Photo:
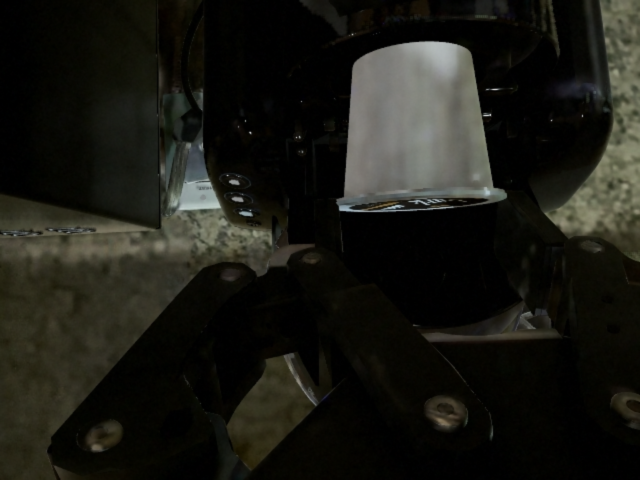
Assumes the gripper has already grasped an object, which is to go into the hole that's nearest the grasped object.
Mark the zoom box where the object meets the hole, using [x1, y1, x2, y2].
[260, 0, 640, 380]
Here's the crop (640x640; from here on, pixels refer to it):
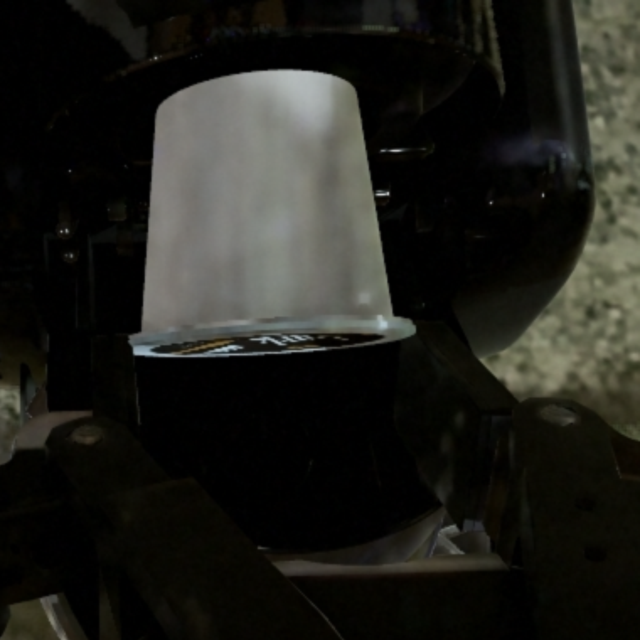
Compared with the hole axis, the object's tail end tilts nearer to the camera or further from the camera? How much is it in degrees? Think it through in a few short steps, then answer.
If it were straight, the object would be seen about 69° from end-on
It's seen about 72° from end-on
Its tail end leans 72 - 69 = 3° further from the camera, so its leading end points nearer to the camera
Answer: further, 3°
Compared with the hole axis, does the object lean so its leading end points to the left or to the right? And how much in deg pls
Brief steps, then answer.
Leading end at (254, 108)
30 mm back along its center line: (262, 272)
If it were straight, that would be at (264, 270)
The difference has a component of 2.6 px to the left
At about 5.64 px/mm, that's 2.6 / 5.64 = 0.5 mm
Its tail end leans asin(0.5 / 30) = 1° that way, so its leading end points to the right
Answer: right, 1°
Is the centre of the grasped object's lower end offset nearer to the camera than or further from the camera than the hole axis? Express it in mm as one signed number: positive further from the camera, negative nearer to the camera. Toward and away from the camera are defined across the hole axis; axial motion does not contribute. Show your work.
Leading end at (254, 108), hole at (265, 140)
Gap along the axis ≈ 4.3 mm
Pushed straight in, it lands at (252, 85)
Its miss has a component of 55.6 px nearer to the camera
Scale that way ≈ 1.88 px/mm
Offset = 55.6 / 1.88 = 29.6 mm
Answer: -29.6
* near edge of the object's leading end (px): (251, 71)
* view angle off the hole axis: 71°
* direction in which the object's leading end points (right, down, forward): [-0.05, -1.00, 0.02]
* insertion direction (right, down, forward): [-0.05, -1.00, 0.07]
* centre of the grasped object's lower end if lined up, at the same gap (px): (267, 159)
